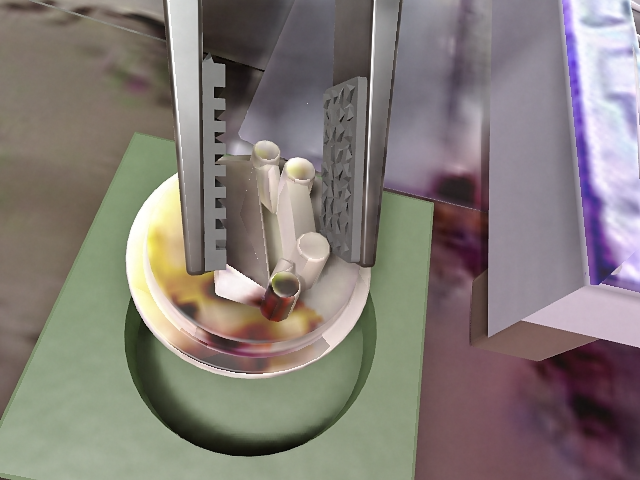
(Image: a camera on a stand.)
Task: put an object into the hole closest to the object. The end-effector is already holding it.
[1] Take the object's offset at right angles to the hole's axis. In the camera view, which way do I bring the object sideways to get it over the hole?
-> To the right
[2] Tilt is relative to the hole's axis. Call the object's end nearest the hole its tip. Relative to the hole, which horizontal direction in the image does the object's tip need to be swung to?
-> Right
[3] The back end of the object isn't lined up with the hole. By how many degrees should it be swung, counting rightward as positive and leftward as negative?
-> -5°
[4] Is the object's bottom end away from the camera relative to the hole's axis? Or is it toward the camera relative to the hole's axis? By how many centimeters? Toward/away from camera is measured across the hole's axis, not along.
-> away, 1.6 cm
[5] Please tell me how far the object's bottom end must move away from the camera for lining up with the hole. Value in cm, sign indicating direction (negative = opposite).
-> -1.6
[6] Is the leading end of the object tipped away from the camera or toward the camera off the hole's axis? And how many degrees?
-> toward, 3 deg
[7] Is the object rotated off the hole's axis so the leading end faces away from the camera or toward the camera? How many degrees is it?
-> toward, 3 deg
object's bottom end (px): (254, 259)
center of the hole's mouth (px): (256, 319)
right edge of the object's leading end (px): (366, 272)
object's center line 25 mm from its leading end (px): (267, 213)
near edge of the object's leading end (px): (243, 379)
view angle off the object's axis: 27 deg
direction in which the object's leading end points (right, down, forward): [-0.24, 0.47, 0.85]
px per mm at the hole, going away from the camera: 3.4
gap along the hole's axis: 0.7 cm
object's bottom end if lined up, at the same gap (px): (256, 312)
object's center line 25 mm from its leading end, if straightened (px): (257, 217)
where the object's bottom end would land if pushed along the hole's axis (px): (253, 268)
